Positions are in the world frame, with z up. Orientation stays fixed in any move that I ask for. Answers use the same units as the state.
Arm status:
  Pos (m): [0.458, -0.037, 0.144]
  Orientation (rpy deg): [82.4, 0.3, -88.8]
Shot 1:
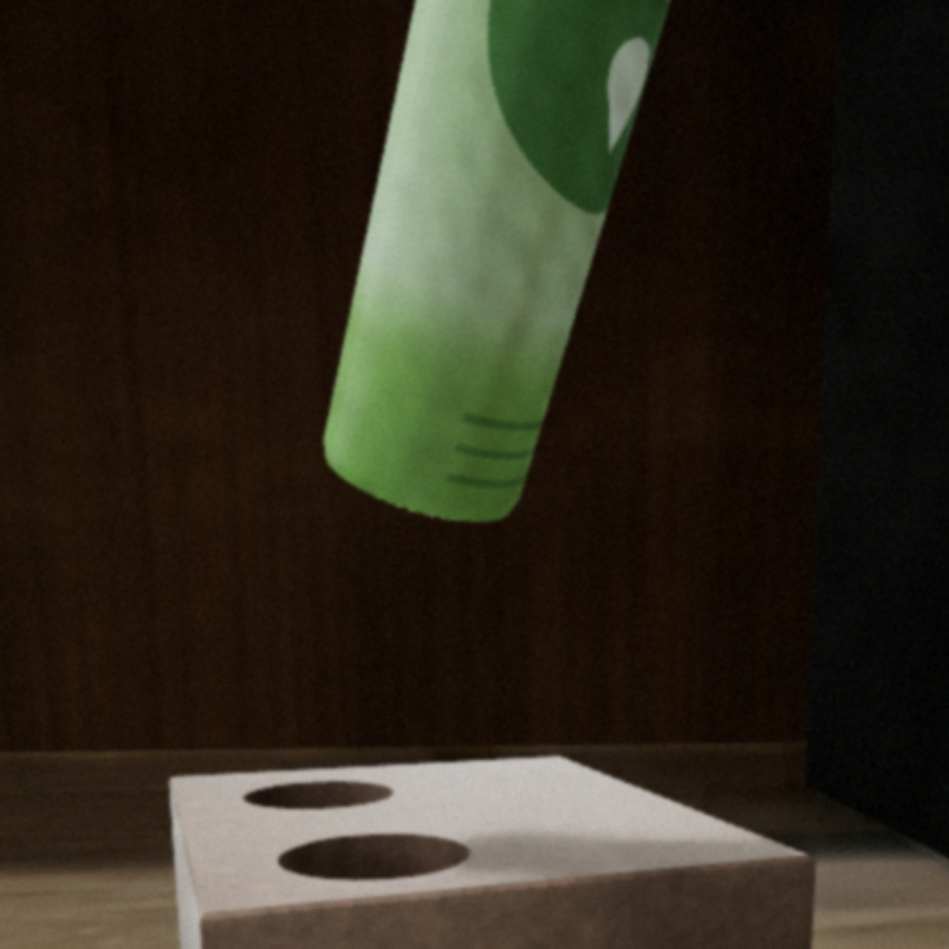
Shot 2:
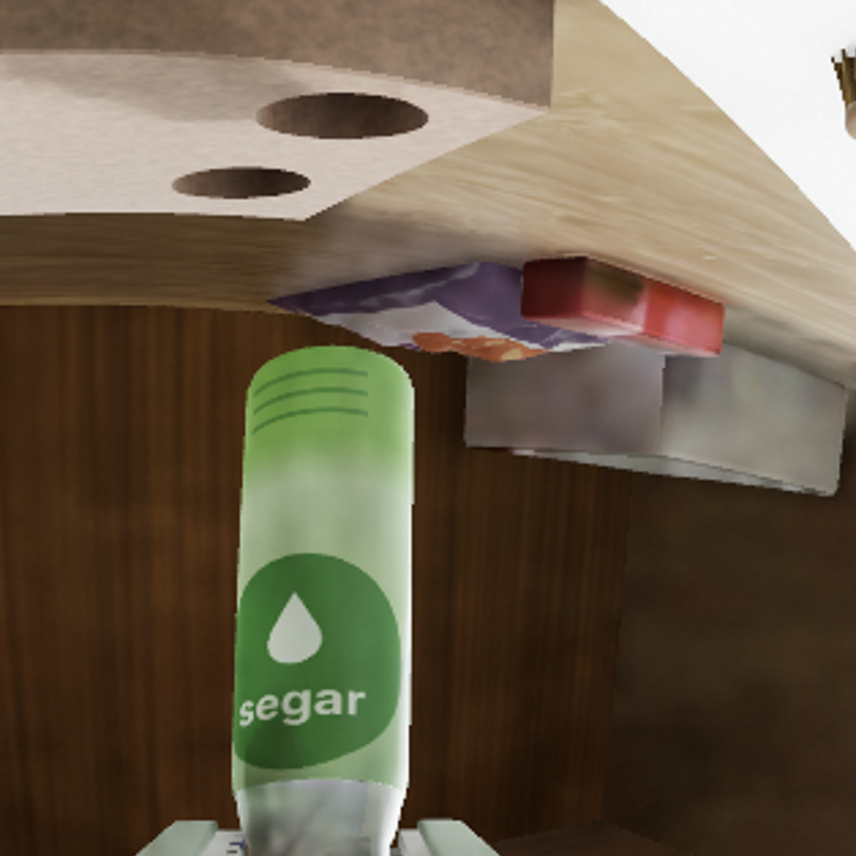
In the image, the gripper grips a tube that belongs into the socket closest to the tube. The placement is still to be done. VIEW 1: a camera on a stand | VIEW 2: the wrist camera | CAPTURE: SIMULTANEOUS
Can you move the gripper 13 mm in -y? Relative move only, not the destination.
[0.000, -0.013, 0.000]
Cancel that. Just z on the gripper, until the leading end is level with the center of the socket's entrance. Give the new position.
[0.458, -0.037, 0.106]
